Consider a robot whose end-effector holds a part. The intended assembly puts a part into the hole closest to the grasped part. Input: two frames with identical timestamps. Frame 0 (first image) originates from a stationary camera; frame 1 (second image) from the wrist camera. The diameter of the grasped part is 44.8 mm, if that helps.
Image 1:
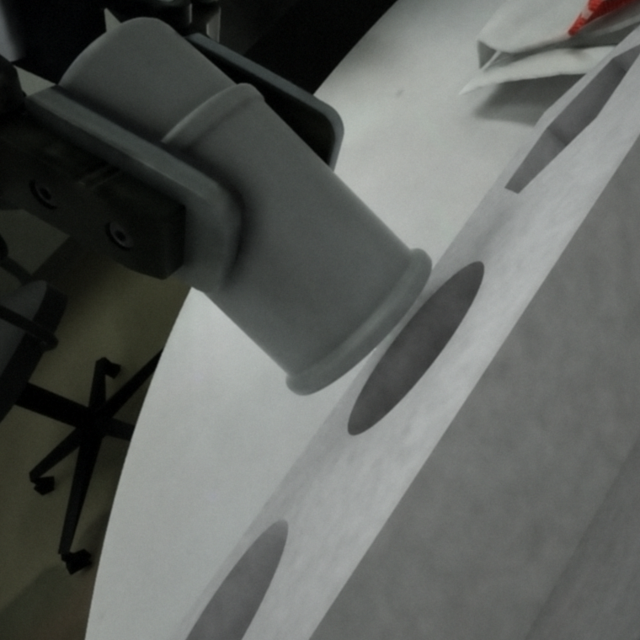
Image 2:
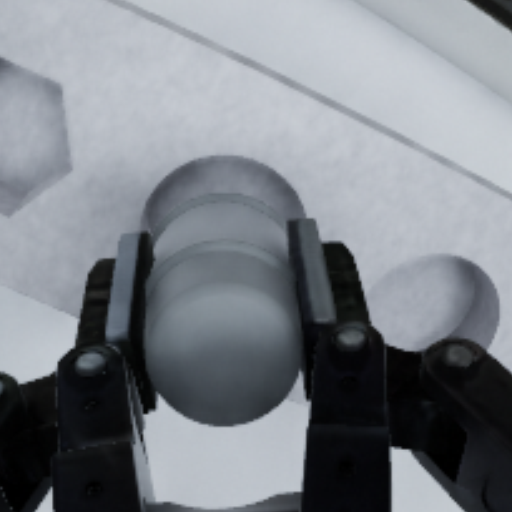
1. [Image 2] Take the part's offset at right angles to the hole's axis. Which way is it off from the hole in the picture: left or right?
Left

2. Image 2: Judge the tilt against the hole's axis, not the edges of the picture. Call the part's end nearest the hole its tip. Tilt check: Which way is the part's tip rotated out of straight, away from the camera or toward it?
The tip is rotated 11° away from the camera.

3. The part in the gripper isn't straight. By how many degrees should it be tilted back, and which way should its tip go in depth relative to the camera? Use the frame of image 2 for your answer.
11°, tip toward the camera

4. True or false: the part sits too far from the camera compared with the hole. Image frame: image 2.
True

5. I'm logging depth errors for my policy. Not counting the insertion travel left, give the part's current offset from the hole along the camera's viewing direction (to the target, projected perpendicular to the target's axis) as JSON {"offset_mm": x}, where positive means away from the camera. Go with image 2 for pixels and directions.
{"offset_mm": 5.7}

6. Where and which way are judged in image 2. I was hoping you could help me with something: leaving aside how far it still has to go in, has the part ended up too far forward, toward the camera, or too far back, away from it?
back
